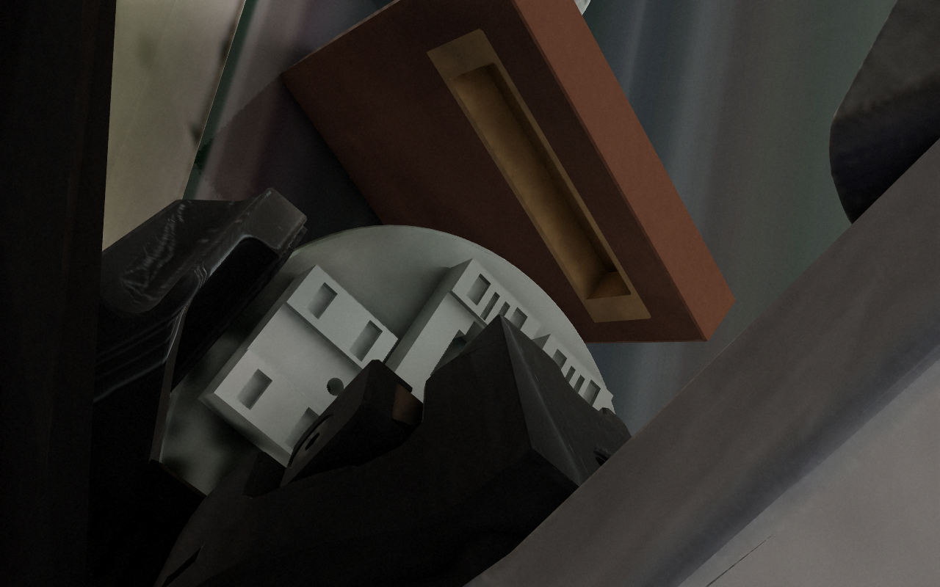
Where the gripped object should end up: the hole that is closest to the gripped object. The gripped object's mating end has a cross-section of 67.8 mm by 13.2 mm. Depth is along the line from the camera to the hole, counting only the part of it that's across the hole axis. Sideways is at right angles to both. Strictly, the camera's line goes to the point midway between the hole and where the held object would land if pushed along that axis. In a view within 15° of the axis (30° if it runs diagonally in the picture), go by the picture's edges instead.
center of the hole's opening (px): (543, 190)
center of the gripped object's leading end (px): (528, 297)
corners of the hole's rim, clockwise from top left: (449, 79), (492, 59), (633, 296), (585, 299)
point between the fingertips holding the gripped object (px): (430, 365)
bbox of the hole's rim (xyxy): [449, 59, 633, 299]
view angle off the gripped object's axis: 57°
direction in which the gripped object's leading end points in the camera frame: [0.46, -0.72, 0.52]
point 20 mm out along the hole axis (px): (499, 236)
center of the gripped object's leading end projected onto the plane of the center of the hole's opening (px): (599, 217)

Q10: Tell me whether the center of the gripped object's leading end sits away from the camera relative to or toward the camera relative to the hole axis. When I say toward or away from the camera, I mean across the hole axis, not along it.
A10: toward

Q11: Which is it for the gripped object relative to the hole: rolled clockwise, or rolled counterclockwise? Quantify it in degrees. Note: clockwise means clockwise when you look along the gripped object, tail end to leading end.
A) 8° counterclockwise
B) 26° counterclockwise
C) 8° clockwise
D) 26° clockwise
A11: A

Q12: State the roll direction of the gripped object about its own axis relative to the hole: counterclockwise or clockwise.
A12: counterclockwise

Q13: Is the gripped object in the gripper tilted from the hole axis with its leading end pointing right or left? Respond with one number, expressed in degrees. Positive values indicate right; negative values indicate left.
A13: -9

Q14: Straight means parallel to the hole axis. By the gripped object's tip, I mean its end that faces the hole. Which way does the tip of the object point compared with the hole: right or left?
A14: Left
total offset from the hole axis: 16.7 mm
